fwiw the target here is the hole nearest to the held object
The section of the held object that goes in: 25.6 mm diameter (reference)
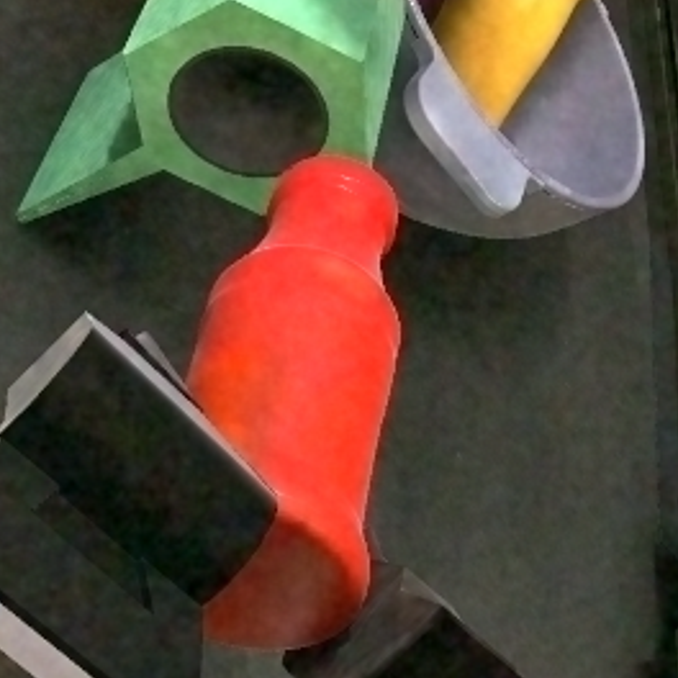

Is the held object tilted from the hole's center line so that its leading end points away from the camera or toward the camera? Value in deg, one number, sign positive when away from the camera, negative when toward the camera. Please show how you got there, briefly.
If it were straight, the held object would be seen about 43° from end-on
It's seen about 38° from end-on
Its rear end leans 43 - 38 = 5° toward the camera, so its leading end points away from the camera
Answer: 5
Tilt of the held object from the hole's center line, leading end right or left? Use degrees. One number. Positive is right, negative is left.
1
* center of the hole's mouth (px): (247, 114)
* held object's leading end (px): (335, 204)
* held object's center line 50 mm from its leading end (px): (275, 422)
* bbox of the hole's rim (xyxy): [173, 51, 322, 173]
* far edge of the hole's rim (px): (233, 169)
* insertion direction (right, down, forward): [0.22, -0.69, 0.69]
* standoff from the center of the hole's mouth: 19.7 mm
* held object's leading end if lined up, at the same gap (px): (222, 186)
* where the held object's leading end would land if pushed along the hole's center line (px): (353, 130)
